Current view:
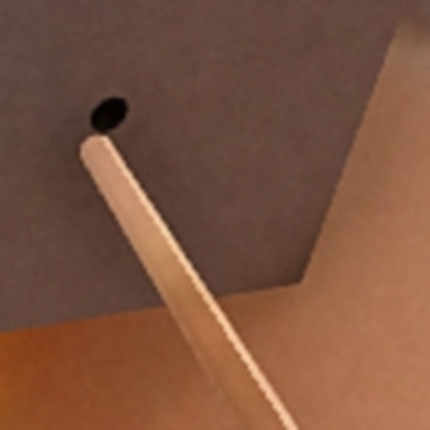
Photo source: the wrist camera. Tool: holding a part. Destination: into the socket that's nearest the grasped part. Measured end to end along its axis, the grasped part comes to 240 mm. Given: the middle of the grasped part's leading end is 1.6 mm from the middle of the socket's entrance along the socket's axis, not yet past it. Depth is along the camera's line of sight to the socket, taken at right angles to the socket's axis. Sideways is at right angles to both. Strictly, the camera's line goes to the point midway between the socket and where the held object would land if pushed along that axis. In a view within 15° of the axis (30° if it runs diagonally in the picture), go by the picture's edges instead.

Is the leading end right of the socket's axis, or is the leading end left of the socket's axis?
left
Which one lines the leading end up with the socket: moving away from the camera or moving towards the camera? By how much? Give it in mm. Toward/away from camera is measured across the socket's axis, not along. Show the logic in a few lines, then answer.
Leading end at (96, 150), socket at (109, 114)
Gap along the axis ≈ 1.6 mm
Pushed straight in, it lands at (89, 140)
Its miss has a component of 8.6 px away from the camera
Scale that way ≈ 5.76 px/mm
Offset = 8.6 / 5.76 = 1.5 mm
=> 1.5 mm towards
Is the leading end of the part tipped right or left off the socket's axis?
right
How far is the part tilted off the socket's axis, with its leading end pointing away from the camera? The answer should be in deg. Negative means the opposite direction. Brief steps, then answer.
If it were straight, the part would be seen about 52° from end-on
It's seen about 40° from end-on
Its back end leans 52 - 40 = 12° towards the camera, so its leading end points away from the camera
=> 12
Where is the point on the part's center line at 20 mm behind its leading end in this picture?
(170, 271)
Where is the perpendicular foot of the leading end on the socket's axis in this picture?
(116, 123)
